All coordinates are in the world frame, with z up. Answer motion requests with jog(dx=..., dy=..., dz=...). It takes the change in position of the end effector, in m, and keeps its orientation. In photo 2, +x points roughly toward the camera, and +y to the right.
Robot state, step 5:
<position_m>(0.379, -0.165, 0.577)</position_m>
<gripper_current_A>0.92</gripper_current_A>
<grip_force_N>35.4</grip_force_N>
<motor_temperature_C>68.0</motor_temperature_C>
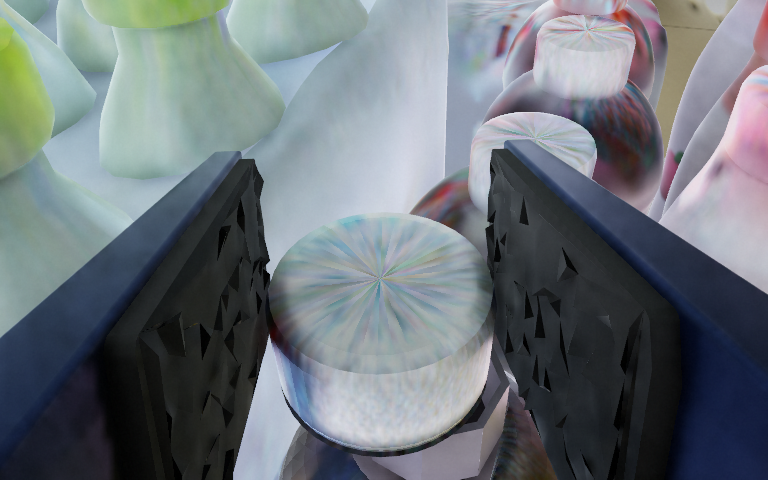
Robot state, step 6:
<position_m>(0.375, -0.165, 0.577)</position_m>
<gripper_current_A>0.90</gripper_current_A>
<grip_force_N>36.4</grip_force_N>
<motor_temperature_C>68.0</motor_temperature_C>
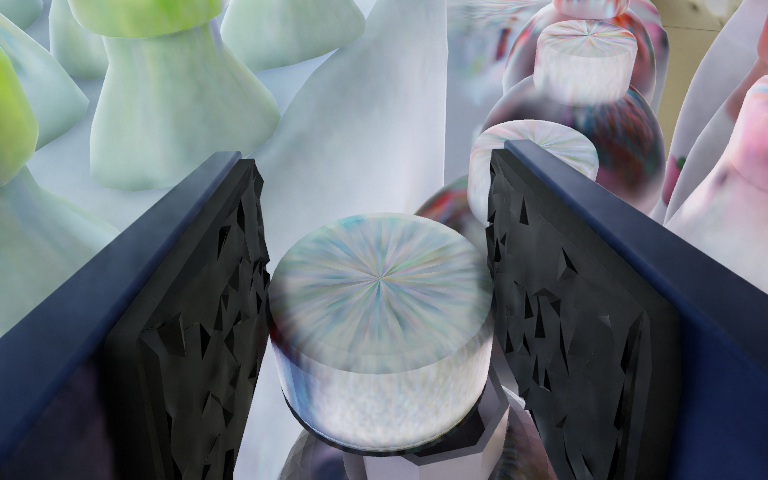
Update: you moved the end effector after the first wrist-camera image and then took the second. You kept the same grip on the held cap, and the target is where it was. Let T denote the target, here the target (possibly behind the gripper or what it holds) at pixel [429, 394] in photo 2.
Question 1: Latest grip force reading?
36.4 N

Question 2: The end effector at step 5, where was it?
(0.379, -0.165, 0.577)

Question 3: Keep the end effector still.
jog(dx=0.000, dy=0.000, dz=0.000)

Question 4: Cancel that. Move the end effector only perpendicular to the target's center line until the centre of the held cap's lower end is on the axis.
jog(dx=-0.003, dy=0.007, dz=0.000)
